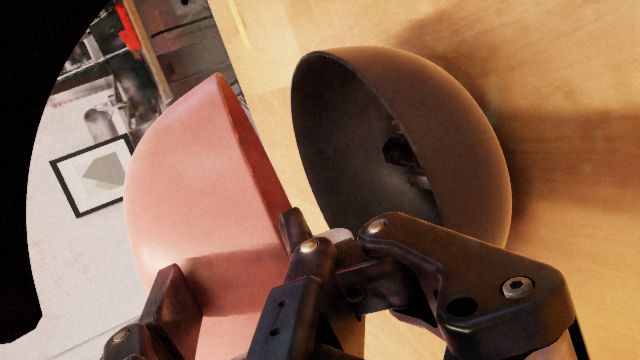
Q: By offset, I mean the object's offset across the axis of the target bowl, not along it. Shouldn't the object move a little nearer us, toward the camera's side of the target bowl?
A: No
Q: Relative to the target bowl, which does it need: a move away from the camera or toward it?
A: away
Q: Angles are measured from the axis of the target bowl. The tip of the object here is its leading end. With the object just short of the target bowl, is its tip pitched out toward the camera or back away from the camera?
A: Out toward the camera
